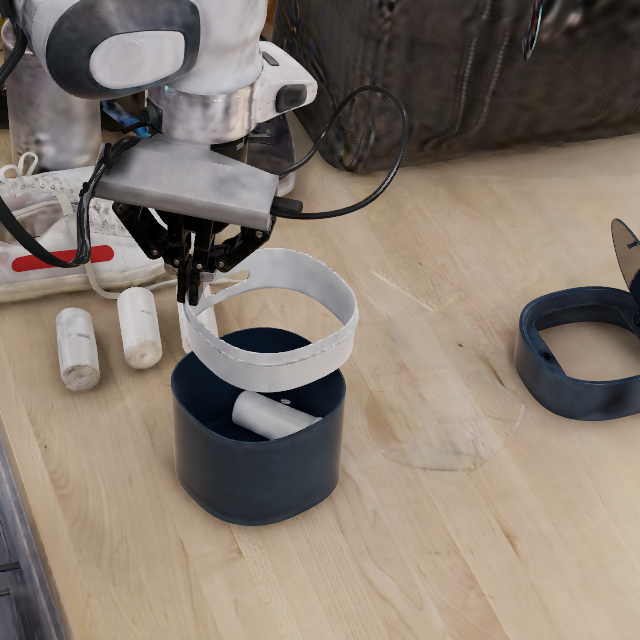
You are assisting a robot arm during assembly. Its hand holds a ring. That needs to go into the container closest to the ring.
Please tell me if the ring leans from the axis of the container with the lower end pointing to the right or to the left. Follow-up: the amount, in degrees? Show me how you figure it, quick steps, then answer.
Lower end at (270, 338)
30 mm back along its center line: (271, 309)
If it were straight, that would be at (270, 310)
The difference has a component of 0.5 px to the right
At about 1.23 px/mm, that's 0.5 / 1.23 = 0.4 mm
Its top leans asin(0.4 / 30) = 1° that way, so its lower end points to the left
Answer: Left, 1°
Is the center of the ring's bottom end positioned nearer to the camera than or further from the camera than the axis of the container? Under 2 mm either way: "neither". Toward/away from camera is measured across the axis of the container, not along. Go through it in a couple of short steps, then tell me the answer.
Lower end at (270, 338), container at (258, 383)
Gap along the axis ≈ 20.4 mm
Pushed straight in, it lands at (269, 357)
Its miss has a component of 26.7 px further from the camera
Scale that way ≈ 0.8 px/mm
Offset = 26.7 / 0.8 = 33.4 mm
Answer: Further
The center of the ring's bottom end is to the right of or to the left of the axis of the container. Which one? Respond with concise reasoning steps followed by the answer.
Lower end at (270, 338), container at (258, 383)
Gap along the axis ≈ 20.4 mm
Pushed straight in, it lands at (269, 357)
Its miss has a component of 11.1 px to the right
Scale that way ≈ 1.22 px/mm
Offset = 11.1 / 1.22 = 9.1 mm
Answer: Right
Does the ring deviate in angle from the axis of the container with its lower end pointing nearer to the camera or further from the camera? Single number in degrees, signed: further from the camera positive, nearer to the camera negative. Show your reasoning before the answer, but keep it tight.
If it were straight, the ring would be seen about 50° from end-on
It's seen about 50° from end-on
Its top leans 50 - 50 = 0°
Answer: 0
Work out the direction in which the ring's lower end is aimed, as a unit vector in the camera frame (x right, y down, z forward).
[-0.05, 0.78, 0.63]
